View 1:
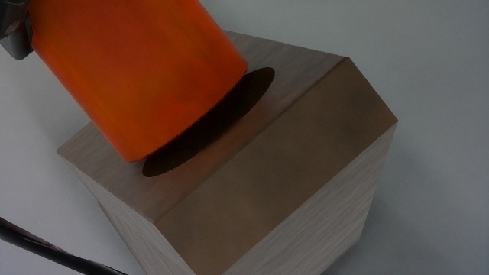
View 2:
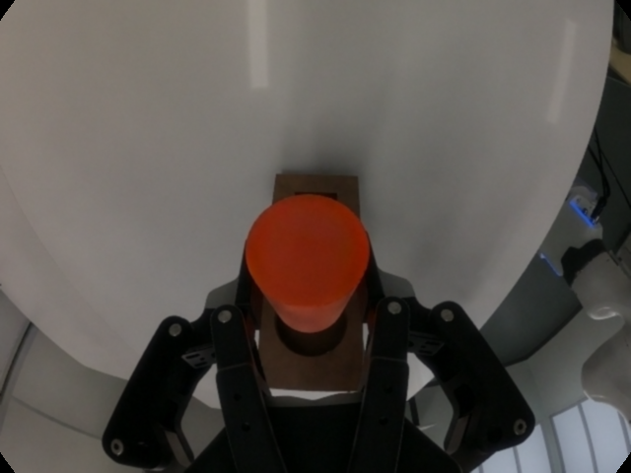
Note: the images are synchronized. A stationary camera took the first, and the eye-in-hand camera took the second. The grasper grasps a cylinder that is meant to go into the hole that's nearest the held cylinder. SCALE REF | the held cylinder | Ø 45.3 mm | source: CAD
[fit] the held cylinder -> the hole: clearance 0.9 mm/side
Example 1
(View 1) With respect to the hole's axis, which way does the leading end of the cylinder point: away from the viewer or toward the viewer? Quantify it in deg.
Toward, 3.3°
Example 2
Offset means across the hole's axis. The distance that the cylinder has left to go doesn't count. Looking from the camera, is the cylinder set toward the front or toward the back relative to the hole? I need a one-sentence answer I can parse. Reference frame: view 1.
It is set toward the back.
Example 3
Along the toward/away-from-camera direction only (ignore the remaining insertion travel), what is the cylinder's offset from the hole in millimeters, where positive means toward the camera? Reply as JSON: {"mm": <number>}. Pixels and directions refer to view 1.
{"mm": -14.2}
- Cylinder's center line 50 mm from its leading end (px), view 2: [308, 272]
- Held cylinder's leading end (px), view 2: [309, 297]
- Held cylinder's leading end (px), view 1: [187, 112]
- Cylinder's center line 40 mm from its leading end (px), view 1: [99, 4]
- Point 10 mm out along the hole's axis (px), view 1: [186, 94]
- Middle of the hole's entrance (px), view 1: [208, 121]
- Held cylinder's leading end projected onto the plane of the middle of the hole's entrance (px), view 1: [192, 119]
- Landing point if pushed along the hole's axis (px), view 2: [309, 298]
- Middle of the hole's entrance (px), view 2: [310, 320]
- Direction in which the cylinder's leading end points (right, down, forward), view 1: [0.61, 0.77, 0.19]
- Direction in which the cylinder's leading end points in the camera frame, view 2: [-0.01, 0.45, 0.89]
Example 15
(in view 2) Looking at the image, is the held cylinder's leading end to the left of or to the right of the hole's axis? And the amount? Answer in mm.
Left, 0.9 mm
